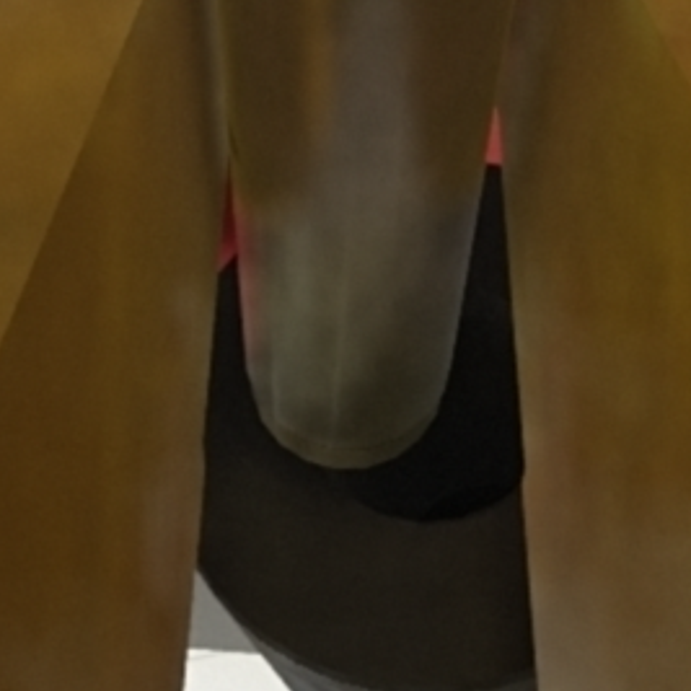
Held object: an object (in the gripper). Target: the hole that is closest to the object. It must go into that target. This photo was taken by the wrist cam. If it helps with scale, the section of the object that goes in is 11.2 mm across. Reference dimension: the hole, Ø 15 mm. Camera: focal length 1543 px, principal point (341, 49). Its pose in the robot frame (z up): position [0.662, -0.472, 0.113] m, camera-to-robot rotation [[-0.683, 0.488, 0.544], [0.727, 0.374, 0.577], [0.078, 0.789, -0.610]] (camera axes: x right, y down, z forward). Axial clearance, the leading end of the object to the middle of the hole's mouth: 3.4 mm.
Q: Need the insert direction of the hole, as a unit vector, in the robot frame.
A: [0.59, 0.81, 0.00]
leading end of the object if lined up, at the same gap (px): (422, 370)
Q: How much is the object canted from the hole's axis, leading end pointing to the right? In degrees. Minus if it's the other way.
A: -10
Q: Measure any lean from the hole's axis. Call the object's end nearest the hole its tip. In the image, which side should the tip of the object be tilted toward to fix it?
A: Right
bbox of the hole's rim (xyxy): [305, 280, 560, 522]
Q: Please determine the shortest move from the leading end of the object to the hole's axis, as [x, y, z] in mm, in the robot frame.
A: [-3.5, 2.6, 0.1]
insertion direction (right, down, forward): [0.18, 0.59, 0.79]
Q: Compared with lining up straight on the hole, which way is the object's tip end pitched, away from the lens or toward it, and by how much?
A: Away from the lens, 5°
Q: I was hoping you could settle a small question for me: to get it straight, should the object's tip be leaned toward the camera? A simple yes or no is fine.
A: Yes
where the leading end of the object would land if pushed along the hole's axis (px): (357, 404)
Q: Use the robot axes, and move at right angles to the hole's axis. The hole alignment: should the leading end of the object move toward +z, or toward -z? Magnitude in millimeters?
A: +z, 0.1 mm
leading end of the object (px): (347, 380)
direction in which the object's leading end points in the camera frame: [-0.02, 0.58, 0.81]
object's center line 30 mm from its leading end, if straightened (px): (218, 79)
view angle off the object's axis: 24°
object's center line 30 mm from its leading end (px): (360, 84)
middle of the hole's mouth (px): (430, 395)
